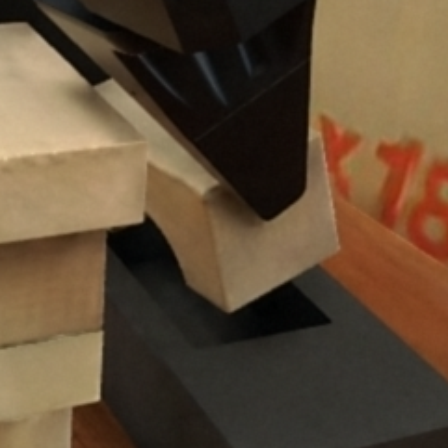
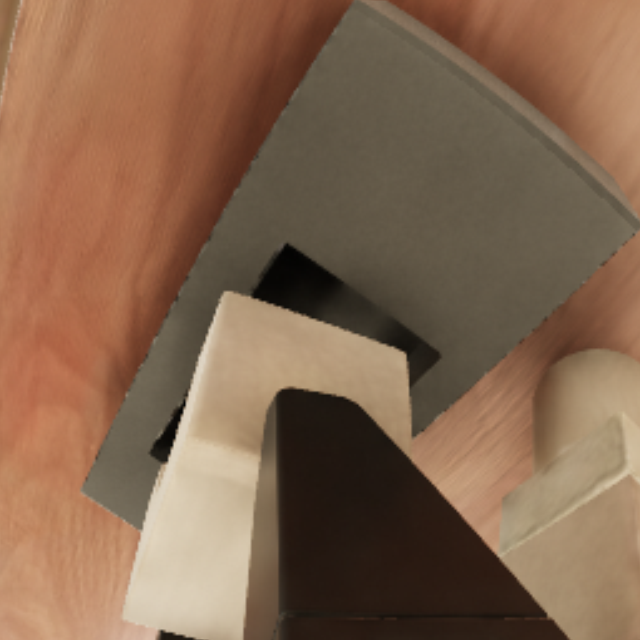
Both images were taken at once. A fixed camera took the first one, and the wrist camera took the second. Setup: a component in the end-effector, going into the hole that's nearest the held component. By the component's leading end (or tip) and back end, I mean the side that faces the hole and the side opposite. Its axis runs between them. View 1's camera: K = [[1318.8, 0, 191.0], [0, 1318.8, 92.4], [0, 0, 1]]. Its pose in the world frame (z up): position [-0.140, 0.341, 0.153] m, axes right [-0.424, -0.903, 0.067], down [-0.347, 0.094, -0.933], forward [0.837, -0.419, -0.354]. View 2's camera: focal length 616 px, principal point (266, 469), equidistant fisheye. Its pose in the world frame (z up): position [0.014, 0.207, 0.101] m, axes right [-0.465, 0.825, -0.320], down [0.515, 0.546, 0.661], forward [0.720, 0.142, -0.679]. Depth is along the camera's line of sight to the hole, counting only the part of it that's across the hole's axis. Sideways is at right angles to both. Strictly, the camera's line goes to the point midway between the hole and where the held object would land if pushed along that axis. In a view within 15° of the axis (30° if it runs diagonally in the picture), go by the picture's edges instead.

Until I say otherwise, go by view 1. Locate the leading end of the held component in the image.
(202, 230)
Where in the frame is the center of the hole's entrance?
(199, 264)
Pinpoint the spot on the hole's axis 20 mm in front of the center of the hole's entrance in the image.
(205, 183)
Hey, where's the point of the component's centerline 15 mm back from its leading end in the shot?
(190, 172)
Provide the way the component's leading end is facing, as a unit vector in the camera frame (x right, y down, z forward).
[0.18, 0.89, 0.43]
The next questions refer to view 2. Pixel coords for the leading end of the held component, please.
(256, 438)
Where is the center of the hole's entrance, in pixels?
(271, 411)
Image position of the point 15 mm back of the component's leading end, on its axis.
(245, 506)
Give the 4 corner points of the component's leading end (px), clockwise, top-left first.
(225, 286), (408, 350), (275, 535), (149, 500)
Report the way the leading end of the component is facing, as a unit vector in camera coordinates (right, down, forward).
[0.11, -0.79, 0.60]
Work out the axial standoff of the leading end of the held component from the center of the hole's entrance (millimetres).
8.4 mm
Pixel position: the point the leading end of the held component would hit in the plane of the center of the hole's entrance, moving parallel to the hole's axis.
(270, 410)
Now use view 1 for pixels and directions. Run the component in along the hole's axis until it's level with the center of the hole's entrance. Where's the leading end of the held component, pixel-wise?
(200, 264)
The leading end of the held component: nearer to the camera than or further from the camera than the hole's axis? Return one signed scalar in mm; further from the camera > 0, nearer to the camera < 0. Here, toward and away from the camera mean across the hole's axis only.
0.2
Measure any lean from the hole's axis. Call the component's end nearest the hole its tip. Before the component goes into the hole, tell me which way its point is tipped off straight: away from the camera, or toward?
Away
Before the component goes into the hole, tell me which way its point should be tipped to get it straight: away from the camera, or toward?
Toward
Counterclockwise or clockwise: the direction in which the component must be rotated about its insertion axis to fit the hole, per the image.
clockwise
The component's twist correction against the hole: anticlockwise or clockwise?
The twist correction is clockwise.
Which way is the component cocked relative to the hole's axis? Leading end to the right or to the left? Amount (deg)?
right, 14.0°
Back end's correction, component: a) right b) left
a
